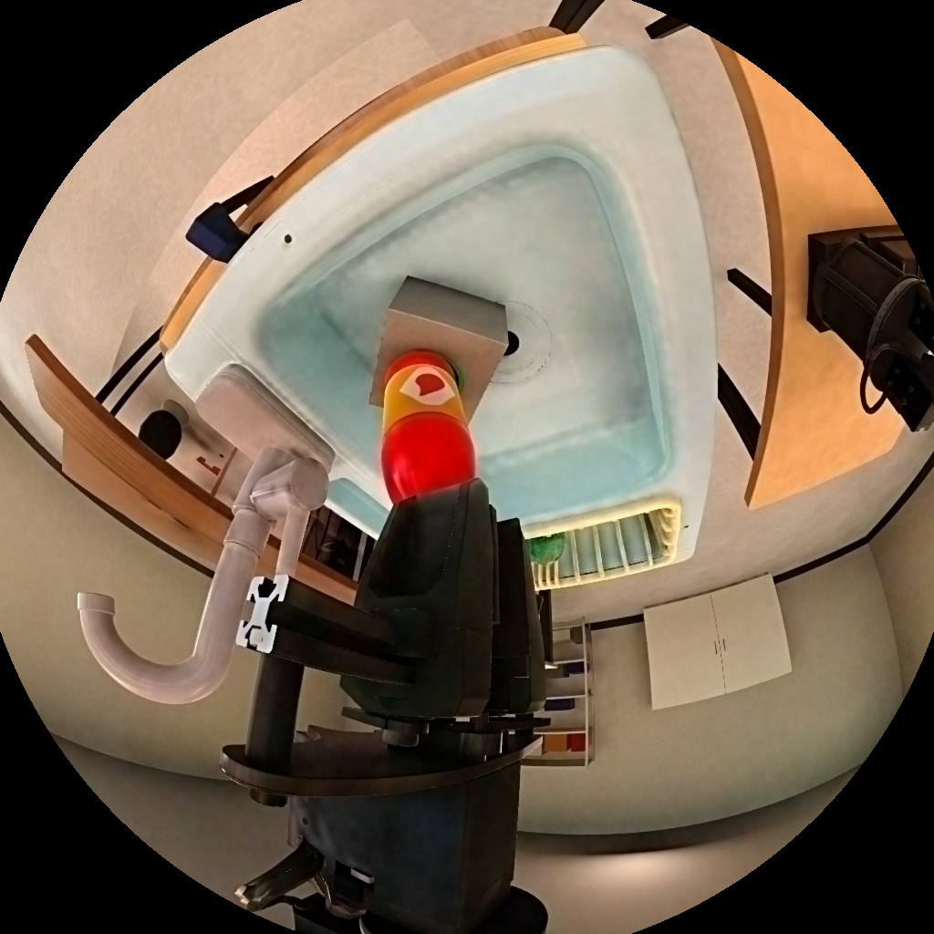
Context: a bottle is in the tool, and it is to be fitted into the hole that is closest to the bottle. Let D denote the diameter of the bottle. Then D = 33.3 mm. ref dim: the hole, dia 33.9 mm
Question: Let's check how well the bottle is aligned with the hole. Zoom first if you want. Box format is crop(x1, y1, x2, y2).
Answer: crop(300, 290, 560, 550)
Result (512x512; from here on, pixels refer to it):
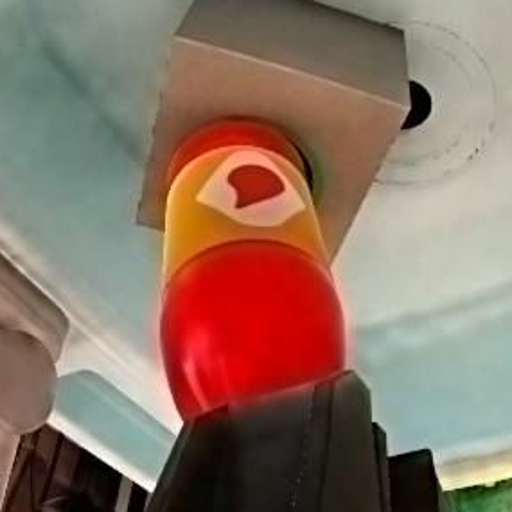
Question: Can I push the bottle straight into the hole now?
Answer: No. Swing the bottle's back end 10° left and 10° away from the camera, pivoting on its leading end. Shift the bottle 2.1 mm right and 2.9 mm away from the camera. Then push it straight in.
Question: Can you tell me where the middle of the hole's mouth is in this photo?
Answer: (245, 180)
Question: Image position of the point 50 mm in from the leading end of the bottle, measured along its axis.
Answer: (250, 316)
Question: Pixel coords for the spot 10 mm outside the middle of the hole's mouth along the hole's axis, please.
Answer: (239, 205)
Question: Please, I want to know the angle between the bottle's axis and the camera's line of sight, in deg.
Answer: 30°
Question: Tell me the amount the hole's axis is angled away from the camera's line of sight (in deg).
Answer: 38°
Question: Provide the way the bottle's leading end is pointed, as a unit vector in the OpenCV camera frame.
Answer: [-0.16, -0.69, 0.70]
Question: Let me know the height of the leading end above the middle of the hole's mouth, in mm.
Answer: 4.8 mm
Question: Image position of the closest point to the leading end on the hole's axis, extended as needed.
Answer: (242, 192)
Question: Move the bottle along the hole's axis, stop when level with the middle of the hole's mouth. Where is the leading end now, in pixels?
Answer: (239, 169)
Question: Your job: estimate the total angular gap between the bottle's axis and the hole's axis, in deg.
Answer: 14°
